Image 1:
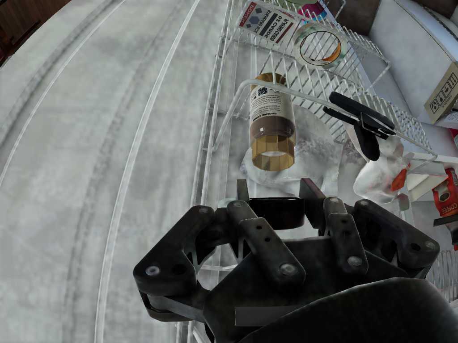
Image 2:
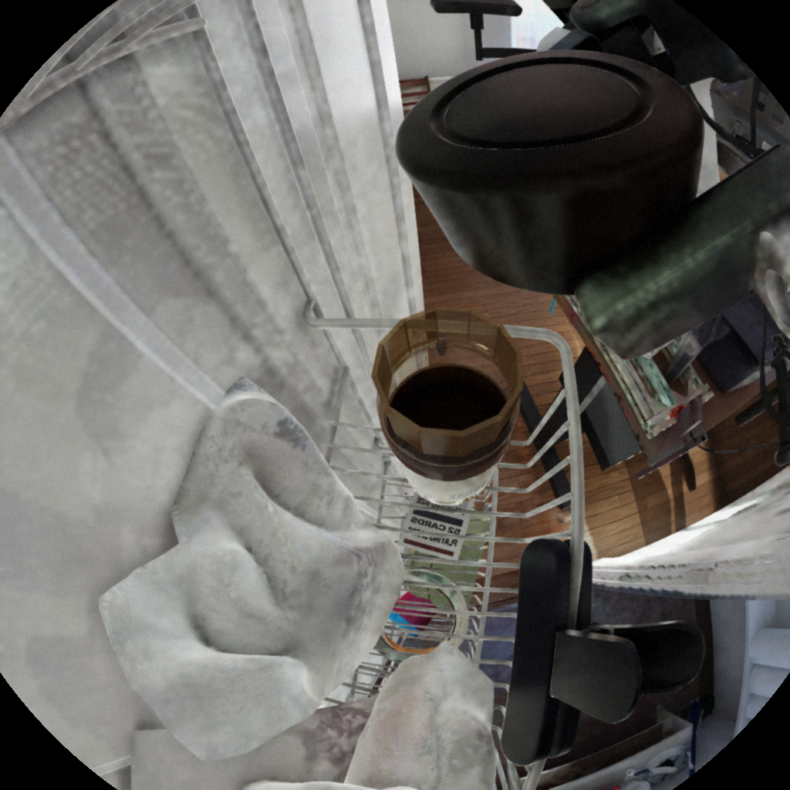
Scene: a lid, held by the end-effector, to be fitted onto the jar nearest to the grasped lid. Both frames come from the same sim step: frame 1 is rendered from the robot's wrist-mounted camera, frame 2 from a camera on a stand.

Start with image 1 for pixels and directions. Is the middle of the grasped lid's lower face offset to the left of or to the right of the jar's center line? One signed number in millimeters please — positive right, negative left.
0
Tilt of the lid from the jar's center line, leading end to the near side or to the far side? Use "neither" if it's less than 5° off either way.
near side
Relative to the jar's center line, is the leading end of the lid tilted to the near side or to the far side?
near side
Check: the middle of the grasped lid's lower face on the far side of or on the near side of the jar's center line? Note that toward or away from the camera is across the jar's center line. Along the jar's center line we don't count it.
near side
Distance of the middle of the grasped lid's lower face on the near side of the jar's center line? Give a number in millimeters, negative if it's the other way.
+22
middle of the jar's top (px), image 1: x=273, y=161
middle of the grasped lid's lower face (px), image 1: x=274, y=198
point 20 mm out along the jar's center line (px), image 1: x=274, y=182
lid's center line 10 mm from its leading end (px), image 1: x=274, y=212
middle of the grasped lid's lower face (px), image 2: x=562, y=192
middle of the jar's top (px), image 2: x=448, y=363
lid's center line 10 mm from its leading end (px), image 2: x=552, y=145
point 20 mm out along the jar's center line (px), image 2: x=447, y=309
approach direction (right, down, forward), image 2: [0.14, 0.45, 0.88]
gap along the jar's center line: 43 mm
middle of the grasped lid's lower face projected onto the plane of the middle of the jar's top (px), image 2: x=526, y=338
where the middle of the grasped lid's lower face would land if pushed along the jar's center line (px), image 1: x=273, y=148
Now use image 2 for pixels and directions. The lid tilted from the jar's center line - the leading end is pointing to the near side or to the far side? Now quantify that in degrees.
13.1° to the far side
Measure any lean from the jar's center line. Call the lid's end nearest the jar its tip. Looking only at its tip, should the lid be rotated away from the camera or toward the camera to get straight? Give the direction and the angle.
Toward the camera, 13.1°
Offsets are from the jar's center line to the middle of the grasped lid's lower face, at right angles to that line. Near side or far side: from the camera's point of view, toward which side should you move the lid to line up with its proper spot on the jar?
Near side
